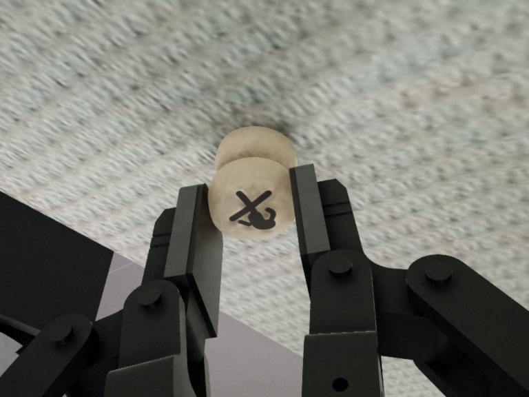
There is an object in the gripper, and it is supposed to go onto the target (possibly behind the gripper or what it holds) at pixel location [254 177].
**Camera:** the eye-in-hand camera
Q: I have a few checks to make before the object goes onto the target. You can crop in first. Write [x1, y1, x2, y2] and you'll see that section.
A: [180, 70, 330, 220]
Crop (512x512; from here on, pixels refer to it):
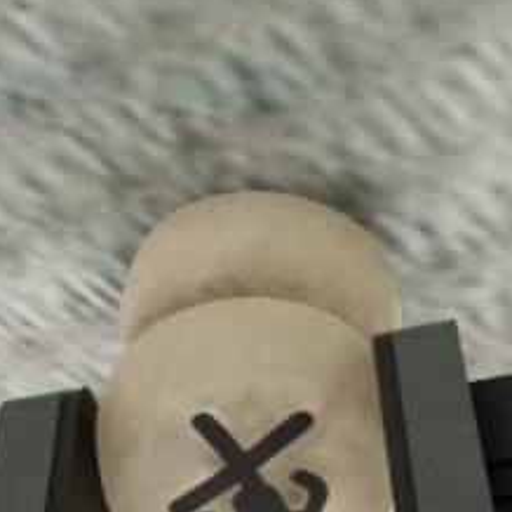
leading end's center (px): (246, 397)
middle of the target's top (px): (256, 368)
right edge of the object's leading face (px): (389, 401)
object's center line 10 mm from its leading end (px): (252, 485)
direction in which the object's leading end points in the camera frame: [-0.06, -0.71, 0.70]
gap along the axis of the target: 8 mm
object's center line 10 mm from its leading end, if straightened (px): (236, 496)
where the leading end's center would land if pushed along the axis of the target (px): (254, 324)

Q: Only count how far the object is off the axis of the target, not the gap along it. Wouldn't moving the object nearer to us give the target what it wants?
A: No

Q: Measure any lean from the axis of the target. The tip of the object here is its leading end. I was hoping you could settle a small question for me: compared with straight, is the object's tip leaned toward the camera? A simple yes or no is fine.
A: No

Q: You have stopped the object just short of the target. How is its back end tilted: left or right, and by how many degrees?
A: Right, 6.8°

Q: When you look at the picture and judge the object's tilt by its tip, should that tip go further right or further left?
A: The tip should go further right.
